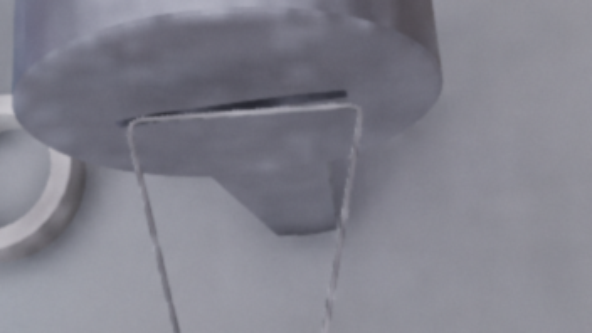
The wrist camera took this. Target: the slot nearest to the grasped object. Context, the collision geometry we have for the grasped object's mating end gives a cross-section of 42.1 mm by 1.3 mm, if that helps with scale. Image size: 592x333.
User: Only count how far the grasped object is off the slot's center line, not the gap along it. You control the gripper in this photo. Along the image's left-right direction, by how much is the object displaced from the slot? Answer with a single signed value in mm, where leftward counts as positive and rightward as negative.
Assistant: -2.7 mm
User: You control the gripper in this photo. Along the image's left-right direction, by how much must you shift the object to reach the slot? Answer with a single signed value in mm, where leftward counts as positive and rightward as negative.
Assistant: +2.7 mm
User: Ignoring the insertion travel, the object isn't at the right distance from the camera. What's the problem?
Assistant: It's too close to the camera.
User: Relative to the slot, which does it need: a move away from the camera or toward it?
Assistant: away
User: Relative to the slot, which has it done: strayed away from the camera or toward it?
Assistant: toward
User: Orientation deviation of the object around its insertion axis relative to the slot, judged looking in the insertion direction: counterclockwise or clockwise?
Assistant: clockwise
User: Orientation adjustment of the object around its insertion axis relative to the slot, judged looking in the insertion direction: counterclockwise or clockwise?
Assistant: counterclockwise
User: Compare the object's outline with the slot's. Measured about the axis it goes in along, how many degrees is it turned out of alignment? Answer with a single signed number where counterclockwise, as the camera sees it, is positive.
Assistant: -8 degrees
